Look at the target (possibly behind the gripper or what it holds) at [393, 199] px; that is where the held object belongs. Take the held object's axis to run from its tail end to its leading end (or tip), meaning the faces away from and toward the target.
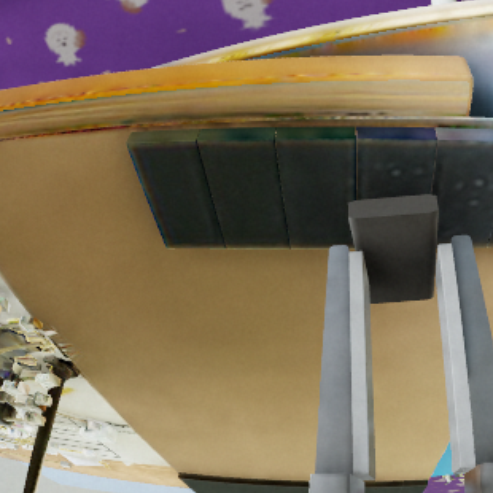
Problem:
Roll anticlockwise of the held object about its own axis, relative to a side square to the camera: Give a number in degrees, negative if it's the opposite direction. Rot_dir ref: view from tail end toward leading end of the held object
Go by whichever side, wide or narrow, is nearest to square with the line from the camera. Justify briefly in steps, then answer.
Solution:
Across its leading end, its midline runs from (358,251) to (434,245)
Square to the camera, that would run from (358,251) to (434,245)
So it's rolled about 0°
So: 0

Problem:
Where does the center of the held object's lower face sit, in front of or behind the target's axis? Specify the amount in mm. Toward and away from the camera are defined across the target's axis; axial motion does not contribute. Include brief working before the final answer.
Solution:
Leading end at (396,248), target at (393,199)
Gap along the axis ≈ 17.3 mm
Pushed straight on, it lands at (392,199)
Its miss has a component of 0.1 px toward the viewer
Scale that way ≈ 2.72 px/mm
Offset = 0.1 / 2.72 = 0.0 mm
So: 0.0 mm

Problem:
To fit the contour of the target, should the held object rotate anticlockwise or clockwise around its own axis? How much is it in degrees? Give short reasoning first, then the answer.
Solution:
Across its leading end, its midline runs from (358,251) to (434,245)
Matched to the target, that would run from (358,249) to (433,247)
So it's rolled about 6° anticlockwise
So: Clockwise, 6°

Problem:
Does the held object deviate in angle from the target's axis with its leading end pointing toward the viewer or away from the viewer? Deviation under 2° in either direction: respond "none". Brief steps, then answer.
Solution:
If it were straight, the held object would be seen about 49° from end-on
It's seen about 59° from end-on
Its tail end leans 59 - 49 = 10° away from the viewer, so its leading end points toward the viewer
So: Toward

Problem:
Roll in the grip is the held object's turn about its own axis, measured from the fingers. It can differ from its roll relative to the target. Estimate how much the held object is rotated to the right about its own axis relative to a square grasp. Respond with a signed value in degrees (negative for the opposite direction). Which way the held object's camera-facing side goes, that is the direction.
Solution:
0
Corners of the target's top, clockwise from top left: (355,137), (438,137), (423,248), (355,249)
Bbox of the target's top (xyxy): [355, 137, 438, 249]
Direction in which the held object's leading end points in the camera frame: [-0.02, -0.83, 0.56]
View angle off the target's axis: 44°
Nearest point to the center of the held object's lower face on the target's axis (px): (397,248)
